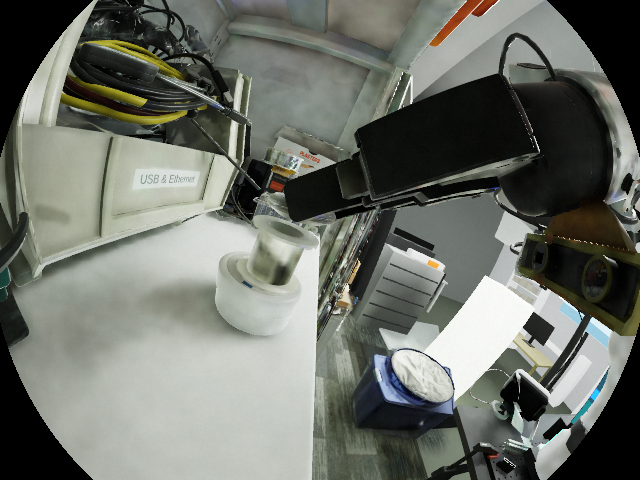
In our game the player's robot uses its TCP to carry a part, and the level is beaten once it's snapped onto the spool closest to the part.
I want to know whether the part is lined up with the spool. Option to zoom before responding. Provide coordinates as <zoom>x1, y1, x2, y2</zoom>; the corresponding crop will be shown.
<zoom>230, 160, 360, 290</zoom>
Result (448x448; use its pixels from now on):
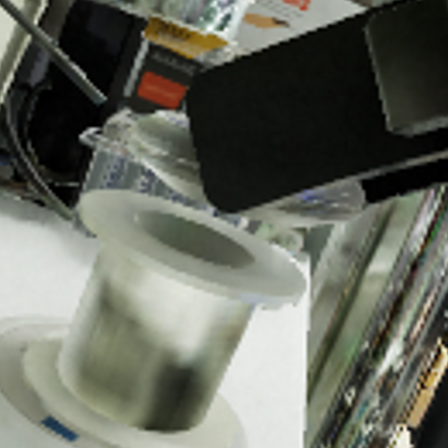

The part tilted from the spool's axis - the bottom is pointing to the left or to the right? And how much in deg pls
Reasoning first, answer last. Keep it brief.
Bottom at (237, 200)
10 mm back along its center line: (254, 147)
If it were straight, that would be at (257, 148)
The difference has a component of 4.0 px to the left
At about 5.67 px/mm, that's 4.0 / 5.67 = 0.7 mm
Its tail end leans asin(0.7 / 10) = 4° that way, so its bottom points to the right
=> 4 degrees right

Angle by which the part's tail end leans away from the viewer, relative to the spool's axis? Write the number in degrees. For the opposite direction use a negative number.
1
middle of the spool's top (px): (194, 236)
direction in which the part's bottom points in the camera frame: [-0.31, 0.92, 0.23]
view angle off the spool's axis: 76 degrees
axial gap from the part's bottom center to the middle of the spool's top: 7.7 mm
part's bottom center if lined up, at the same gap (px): (209, 195)
